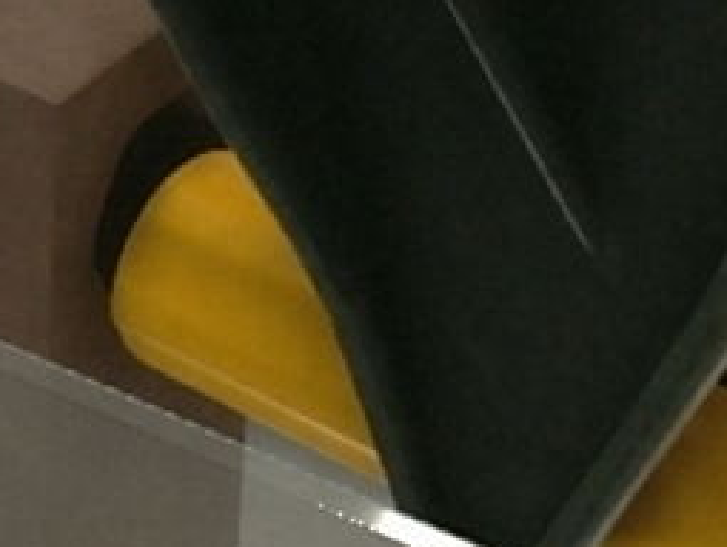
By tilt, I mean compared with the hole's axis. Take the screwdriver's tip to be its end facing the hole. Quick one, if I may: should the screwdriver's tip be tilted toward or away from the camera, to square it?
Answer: Away
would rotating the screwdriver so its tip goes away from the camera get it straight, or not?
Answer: yes
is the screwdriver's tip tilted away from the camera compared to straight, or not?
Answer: no
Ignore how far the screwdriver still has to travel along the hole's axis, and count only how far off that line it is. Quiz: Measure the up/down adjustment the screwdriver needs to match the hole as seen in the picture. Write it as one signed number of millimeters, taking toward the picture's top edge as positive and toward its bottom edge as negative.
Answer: +4 mm
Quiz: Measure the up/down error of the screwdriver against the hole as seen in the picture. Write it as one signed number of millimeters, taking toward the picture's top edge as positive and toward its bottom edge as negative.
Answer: -4 mm
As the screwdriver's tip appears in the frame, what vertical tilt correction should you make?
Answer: Tip tilted down
